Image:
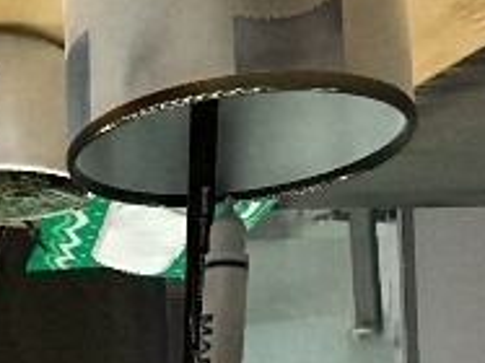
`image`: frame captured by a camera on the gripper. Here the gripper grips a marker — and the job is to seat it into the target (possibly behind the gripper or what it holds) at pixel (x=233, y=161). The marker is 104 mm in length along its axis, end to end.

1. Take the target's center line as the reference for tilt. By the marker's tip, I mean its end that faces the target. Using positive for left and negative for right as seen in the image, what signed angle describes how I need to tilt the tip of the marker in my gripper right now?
5.2°
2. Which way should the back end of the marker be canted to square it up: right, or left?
It should be canted right.
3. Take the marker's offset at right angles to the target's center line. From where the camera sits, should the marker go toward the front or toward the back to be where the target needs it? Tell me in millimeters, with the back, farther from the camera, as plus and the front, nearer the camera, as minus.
-17.0 mm
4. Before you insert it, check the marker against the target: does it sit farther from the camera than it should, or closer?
Farther
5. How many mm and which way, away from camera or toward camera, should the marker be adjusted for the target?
17.0 mm toward the camera.
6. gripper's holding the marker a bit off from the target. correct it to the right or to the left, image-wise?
to the right
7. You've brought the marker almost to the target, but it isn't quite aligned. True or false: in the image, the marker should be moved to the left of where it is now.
False
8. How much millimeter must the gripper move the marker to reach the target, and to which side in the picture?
1.3 mm to the right
